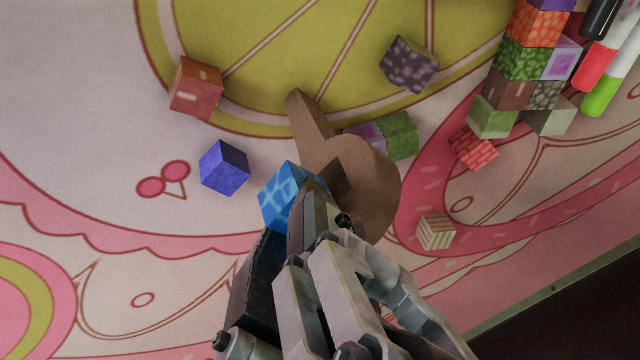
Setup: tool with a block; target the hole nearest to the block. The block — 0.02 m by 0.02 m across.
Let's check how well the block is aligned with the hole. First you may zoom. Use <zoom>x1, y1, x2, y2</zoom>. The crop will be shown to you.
<zoom>240, 130, 450, 340</zoom>
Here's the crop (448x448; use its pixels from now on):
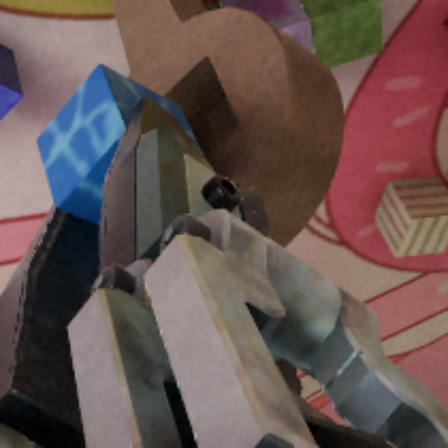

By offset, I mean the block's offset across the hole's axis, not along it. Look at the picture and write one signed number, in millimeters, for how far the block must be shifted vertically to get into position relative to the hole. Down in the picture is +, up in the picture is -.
-10.6 mm

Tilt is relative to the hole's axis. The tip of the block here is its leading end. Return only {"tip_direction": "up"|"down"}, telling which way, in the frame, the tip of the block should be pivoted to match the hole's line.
{"tip_direction": "down"}

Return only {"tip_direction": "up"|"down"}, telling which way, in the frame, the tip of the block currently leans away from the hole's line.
{"tip_direction": "up"}

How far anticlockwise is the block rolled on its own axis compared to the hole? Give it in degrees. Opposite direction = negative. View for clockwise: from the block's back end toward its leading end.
4.3

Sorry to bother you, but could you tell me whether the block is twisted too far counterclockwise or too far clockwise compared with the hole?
Counterclockwise

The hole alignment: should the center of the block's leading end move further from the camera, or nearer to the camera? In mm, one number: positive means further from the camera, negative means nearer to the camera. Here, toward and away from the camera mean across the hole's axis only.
11.8

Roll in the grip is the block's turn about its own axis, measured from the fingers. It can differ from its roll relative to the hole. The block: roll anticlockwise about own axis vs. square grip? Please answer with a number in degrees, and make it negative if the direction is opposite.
1.6

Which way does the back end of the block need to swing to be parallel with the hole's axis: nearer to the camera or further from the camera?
nearer

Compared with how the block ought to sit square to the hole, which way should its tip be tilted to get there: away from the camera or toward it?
Away from the camera

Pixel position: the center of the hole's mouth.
[184, 123]

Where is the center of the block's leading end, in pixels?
[162, 174]

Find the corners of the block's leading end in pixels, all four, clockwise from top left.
[180, 103], [213, 171], [142, 248], [116, 177]

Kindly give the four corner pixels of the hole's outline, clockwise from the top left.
[136, 122], [207, 54], [239, 124], [161, 195]

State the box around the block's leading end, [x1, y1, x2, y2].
[116, 103, 213, 248]

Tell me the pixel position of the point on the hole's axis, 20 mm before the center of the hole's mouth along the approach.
[112, 81]

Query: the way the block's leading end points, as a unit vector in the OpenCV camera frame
[0.73, 0.39, 0.56]

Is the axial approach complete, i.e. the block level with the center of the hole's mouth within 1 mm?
no

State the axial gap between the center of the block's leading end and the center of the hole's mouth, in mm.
8.2

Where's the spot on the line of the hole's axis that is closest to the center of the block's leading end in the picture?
[156, 106]

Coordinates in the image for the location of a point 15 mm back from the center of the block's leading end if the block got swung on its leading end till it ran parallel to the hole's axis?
[103, 143]
